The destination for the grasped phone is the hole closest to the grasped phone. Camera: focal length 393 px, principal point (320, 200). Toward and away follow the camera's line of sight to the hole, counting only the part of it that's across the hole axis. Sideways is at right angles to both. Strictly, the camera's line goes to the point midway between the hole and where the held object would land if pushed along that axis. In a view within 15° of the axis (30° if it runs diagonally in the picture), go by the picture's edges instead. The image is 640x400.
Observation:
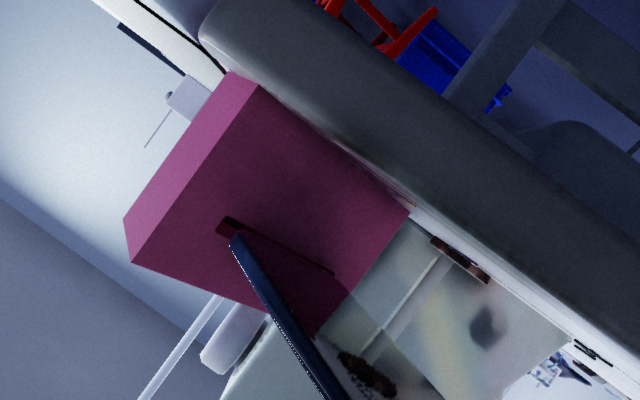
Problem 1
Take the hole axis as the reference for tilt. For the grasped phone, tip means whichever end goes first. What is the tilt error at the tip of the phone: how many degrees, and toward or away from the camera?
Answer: 3.2° toward the camera

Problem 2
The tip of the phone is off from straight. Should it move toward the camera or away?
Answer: away

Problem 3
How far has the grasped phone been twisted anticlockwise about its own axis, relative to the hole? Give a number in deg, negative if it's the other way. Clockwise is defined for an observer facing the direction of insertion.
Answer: -0.2

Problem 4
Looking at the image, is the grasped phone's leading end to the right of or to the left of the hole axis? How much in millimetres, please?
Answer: 0 mm

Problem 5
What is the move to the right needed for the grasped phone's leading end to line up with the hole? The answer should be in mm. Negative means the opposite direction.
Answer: 0

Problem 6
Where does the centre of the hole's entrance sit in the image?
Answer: (282, 255)

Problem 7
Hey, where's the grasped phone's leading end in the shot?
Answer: (284, 257)

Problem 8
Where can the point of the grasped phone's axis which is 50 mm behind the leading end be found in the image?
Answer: (332, 317)

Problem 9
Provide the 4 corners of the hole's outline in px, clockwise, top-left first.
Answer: (226, 214), (336, 273), (326, 287), (213, 231)

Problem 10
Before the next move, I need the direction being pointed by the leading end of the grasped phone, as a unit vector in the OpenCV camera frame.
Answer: [-0.50, -0.43, 0.76]

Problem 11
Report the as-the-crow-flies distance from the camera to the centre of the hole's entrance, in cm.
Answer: 22.0 cm

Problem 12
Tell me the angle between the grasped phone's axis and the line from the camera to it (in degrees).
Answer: 43.4°

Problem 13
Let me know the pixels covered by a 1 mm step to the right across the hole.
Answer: 1.8

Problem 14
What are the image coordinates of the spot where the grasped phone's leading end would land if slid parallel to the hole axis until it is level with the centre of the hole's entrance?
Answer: (282, 254)

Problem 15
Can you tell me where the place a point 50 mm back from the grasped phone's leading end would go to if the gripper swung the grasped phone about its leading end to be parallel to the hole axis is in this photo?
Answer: (330, 313)
